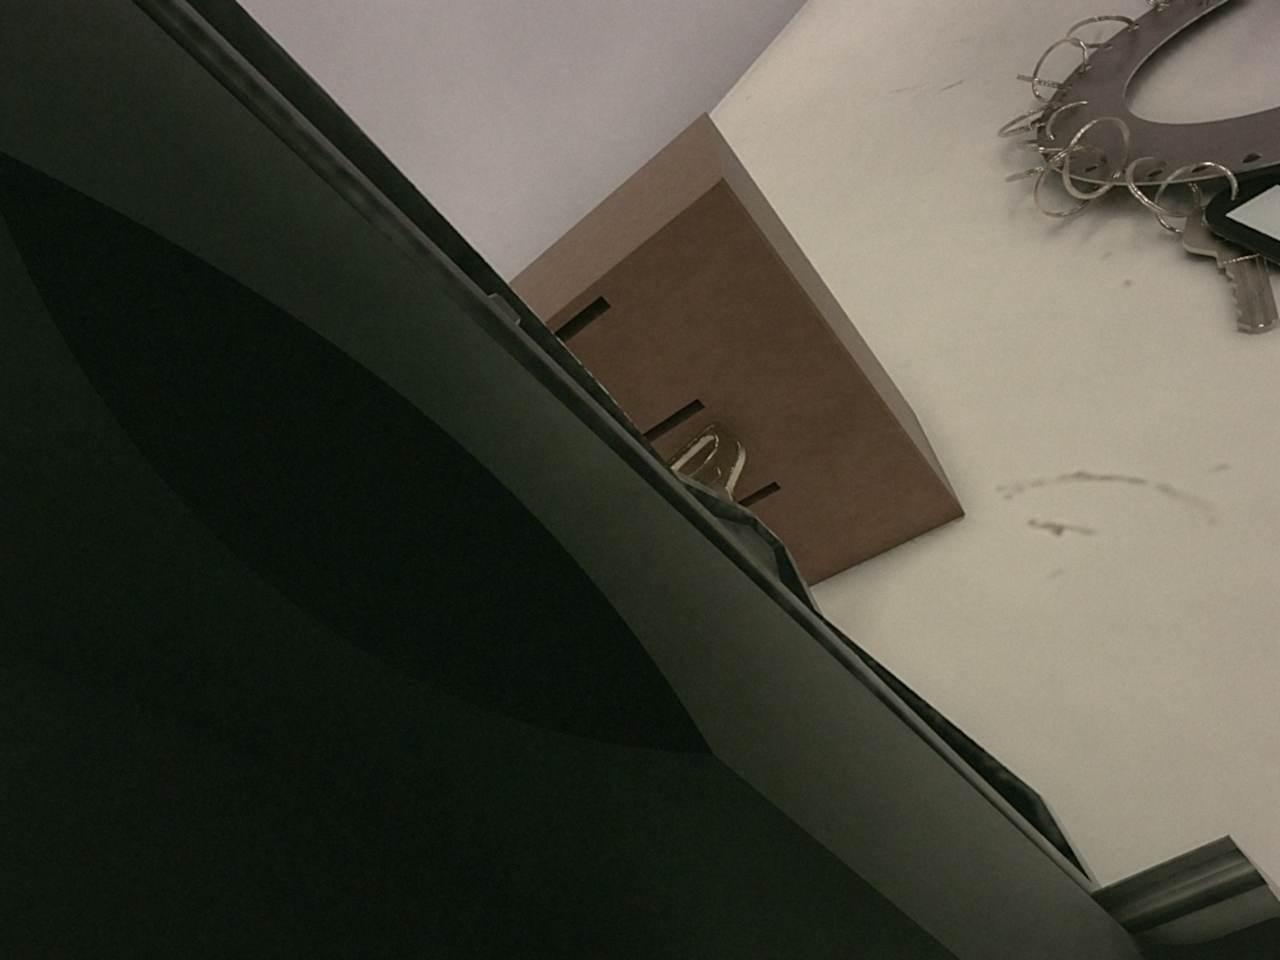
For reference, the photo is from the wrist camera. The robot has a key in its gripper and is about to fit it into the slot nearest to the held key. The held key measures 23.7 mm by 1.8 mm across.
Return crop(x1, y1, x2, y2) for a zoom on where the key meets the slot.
crop(610, 320, 850, 560)
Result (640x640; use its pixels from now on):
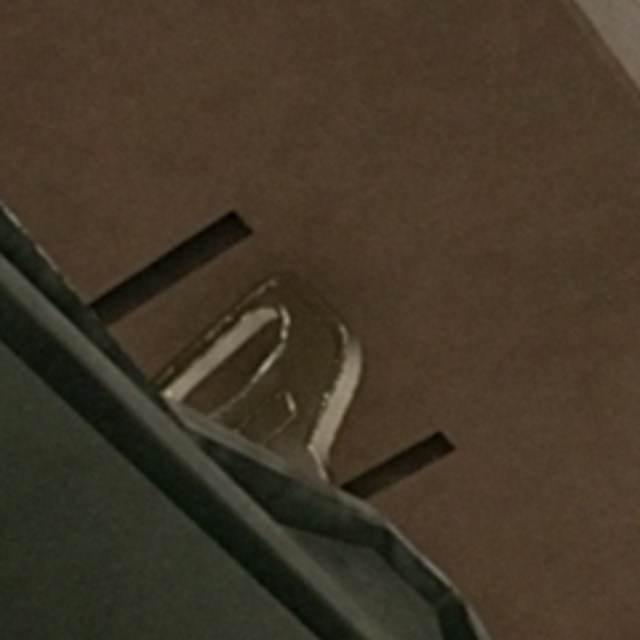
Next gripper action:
Tilt the key's tail end 10.8° to the left, pivoting on its leading end. Twist it 5.9° clockwise, as seen from its tail end. Shift the key 6.7 mm to the left and 1.8 mm away from the viewer. Then guide it straight in.
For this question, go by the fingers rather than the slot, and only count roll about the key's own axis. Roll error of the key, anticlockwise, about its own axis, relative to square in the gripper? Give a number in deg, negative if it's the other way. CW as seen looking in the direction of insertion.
+0.7
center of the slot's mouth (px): (135, 291)
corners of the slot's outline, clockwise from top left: (22, 346), (233, 209), (255, 232), (44, 367)
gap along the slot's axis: 9.2 mm
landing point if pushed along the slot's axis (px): (206, 271)
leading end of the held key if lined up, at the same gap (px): (137, 353)
